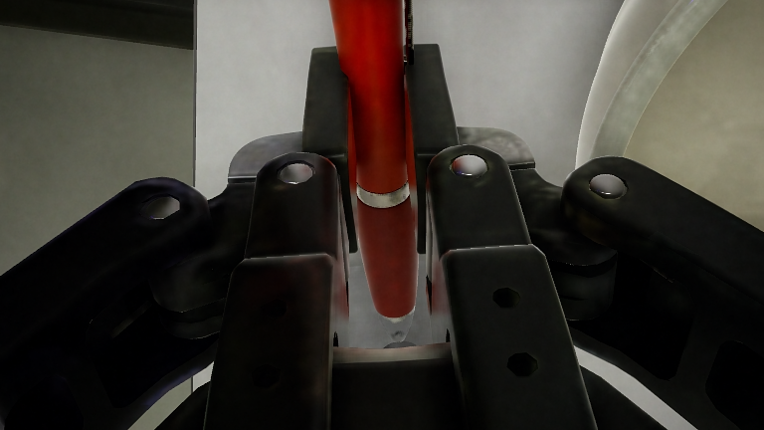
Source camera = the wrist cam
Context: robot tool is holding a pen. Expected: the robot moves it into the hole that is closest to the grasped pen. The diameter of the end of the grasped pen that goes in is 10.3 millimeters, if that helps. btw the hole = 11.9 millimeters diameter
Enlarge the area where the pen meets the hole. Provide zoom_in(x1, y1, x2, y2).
zoom_in(300, 170, 520, 390)
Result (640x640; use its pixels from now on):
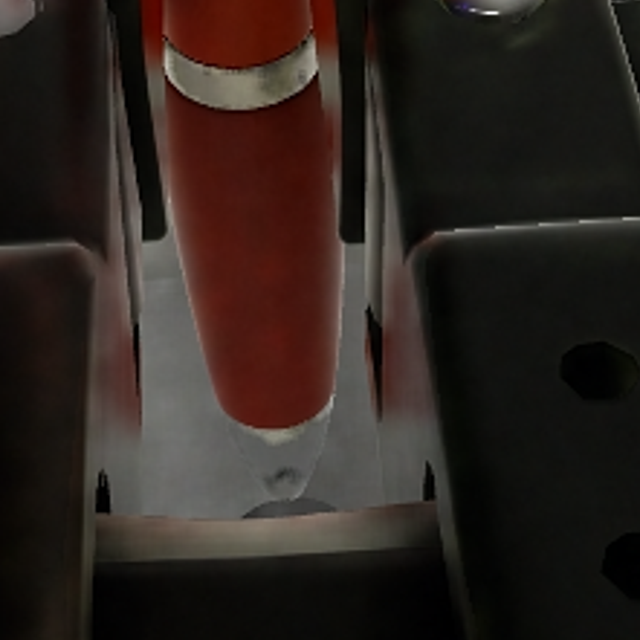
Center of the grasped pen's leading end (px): (284, 489)
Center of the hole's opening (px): (291, 548)
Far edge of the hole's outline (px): (285, 497)
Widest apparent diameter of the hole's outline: 133 px
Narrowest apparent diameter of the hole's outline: 103 px
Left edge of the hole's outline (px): (225, 556)
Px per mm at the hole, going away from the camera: 8.7
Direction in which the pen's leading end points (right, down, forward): [0.07, 0.72, 0.69]
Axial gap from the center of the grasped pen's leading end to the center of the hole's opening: 0.008 m
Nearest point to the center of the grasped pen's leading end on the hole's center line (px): (284, 492)
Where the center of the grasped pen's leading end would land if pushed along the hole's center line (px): (291, 544)
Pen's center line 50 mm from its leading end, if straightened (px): (228, 37)
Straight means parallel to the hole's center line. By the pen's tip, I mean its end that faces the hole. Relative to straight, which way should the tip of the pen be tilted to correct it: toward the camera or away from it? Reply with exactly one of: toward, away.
toward
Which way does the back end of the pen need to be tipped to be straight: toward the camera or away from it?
The back end needs to be tipped away from the camera.
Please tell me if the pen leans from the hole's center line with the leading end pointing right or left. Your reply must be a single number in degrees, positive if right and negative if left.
-1
